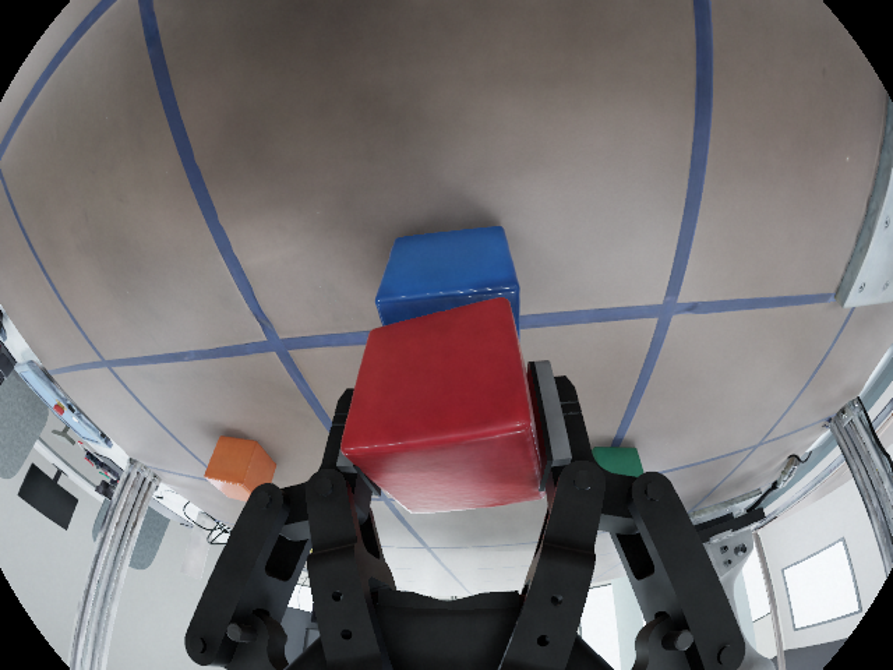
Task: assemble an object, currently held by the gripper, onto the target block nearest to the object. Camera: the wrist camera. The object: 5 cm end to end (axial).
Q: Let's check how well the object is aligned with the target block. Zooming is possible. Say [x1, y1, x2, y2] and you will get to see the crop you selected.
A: [300, 260, 600, 560]
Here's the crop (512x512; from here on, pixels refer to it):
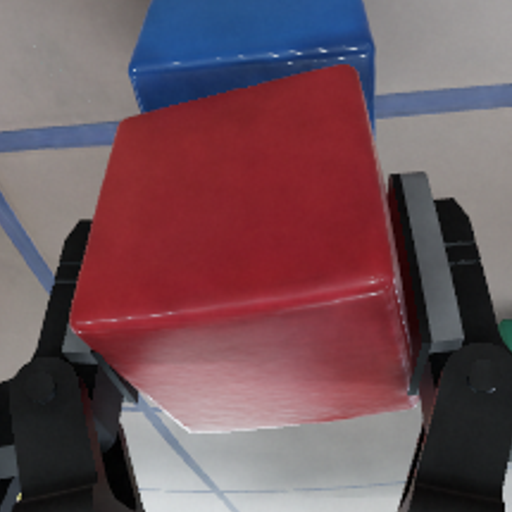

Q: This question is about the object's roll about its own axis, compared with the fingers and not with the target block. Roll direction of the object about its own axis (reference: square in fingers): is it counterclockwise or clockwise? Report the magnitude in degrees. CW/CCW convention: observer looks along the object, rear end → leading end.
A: Counterclockwise, 11°

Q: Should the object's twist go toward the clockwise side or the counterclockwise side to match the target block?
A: clockwise

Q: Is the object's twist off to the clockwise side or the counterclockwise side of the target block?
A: counterclockwise

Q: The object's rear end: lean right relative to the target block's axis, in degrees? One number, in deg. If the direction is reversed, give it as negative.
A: 0

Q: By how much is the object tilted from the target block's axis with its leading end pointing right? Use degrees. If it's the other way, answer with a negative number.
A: 0

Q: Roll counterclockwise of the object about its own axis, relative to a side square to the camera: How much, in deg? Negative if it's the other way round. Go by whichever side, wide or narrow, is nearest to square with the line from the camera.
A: 17

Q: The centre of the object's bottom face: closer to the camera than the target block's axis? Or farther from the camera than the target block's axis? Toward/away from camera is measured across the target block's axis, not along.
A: Farther

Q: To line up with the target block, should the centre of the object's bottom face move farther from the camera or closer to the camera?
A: Closer

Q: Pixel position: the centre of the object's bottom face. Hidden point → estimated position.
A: (265, 170)

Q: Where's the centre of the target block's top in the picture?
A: (263, 149)

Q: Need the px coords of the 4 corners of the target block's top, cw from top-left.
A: (124, 70), (375, 45), (374, 213), (178, 227)

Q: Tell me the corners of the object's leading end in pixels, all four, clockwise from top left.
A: (117, 114), (352, 56), (391, 216), (202, 252)

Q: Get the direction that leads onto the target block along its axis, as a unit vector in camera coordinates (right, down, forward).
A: [0.02, -0.67, 0.75]

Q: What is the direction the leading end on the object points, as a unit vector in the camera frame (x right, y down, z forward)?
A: [0.02, -0.66, 0.75]

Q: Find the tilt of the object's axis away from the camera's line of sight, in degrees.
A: 46°

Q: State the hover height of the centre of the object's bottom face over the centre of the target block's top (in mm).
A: 2.2 mm

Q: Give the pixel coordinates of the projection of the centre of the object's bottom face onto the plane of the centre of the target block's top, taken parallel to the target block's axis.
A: (265, 163)
